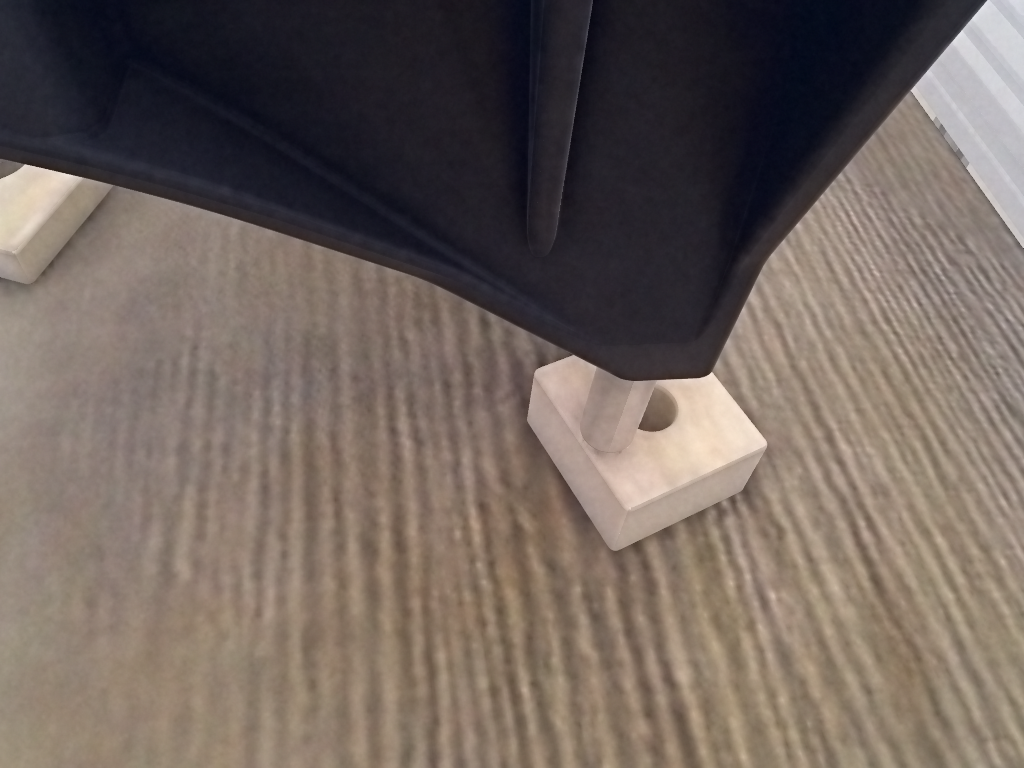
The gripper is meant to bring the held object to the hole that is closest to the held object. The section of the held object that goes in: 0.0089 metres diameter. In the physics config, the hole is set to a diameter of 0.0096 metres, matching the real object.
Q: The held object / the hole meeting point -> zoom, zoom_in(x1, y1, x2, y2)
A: zoom_in(470, 300, 750, 580)
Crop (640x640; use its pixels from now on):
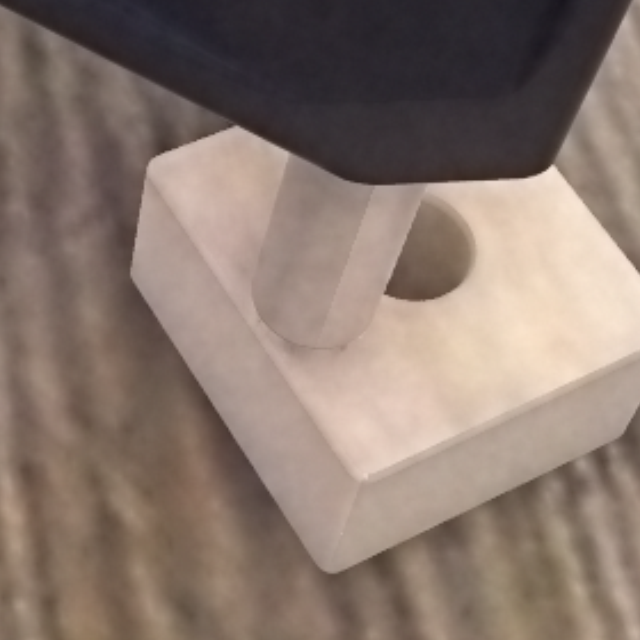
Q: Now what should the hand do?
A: Move the held object 5.2 mm right and 9.8 mm farther from the camera. Then slide it straight in.
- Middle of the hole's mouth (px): (408, 240)
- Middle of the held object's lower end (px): (312, 298)
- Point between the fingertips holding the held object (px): (426, 103)
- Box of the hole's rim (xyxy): [342, 187, 474, 296]
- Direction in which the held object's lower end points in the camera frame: [-0.09, 0.57, 0.82]
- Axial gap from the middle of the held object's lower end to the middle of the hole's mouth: 3.2 mm
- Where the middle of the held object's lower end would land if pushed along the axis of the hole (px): (305, 323)
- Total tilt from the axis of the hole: 2°
